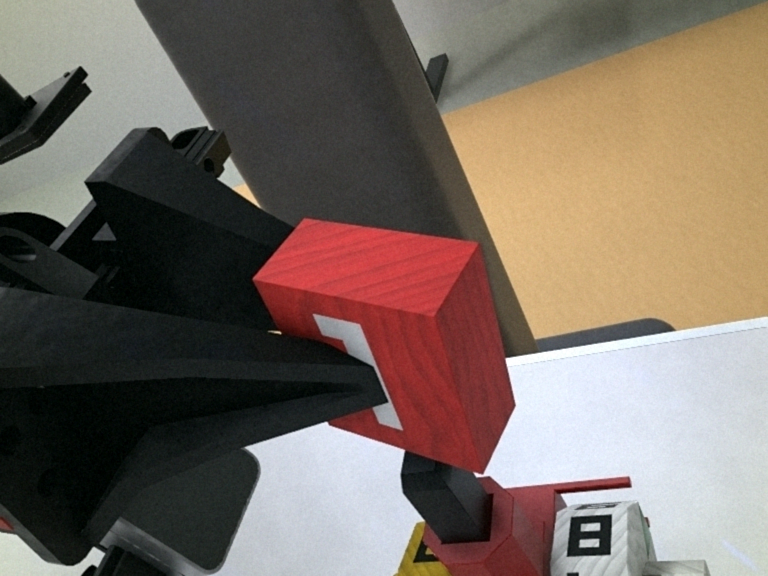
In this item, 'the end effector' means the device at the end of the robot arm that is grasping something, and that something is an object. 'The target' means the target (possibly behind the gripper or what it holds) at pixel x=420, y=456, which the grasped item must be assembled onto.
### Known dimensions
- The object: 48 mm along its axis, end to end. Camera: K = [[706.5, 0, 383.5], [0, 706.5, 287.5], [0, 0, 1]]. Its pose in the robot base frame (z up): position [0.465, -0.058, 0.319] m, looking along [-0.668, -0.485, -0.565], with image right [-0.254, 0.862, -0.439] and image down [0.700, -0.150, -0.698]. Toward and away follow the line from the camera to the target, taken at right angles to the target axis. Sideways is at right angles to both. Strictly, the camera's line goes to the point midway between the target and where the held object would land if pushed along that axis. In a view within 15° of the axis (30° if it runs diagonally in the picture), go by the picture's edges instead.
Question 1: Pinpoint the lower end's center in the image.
x=419, y=415
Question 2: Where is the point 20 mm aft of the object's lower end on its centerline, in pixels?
x=398, y=359
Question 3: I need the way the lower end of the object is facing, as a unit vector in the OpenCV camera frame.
[0.26, 0.72, 0.65]
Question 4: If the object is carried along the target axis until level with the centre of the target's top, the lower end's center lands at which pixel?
x=431, y=432
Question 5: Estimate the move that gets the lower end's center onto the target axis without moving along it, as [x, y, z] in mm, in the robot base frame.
[6.6, -1.2, 0.0]
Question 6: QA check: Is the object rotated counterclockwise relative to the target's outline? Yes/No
No
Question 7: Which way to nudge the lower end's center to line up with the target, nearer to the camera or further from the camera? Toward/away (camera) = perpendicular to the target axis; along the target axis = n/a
Nearer
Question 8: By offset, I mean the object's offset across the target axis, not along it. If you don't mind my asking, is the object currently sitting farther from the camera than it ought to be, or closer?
farther
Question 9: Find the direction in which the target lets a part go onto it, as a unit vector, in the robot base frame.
[0.00, 0.00, -1.00]
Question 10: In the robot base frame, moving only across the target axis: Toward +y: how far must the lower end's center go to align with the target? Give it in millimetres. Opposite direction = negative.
-1.2
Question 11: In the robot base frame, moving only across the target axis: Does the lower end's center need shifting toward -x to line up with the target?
No
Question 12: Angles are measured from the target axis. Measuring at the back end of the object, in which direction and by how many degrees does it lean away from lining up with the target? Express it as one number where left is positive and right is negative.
-9°
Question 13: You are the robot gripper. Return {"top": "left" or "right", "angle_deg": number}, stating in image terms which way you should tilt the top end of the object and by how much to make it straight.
{"top": "left", "angle_deg": 9}
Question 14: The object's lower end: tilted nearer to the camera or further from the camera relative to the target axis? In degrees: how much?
8° further
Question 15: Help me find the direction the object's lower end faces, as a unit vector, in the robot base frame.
[0.00, -0.20, -0.98]
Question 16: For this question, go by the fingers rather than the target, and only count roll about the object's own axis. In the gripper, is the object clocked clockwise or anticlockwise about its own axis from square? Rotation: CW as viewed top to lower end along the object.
Clockwise
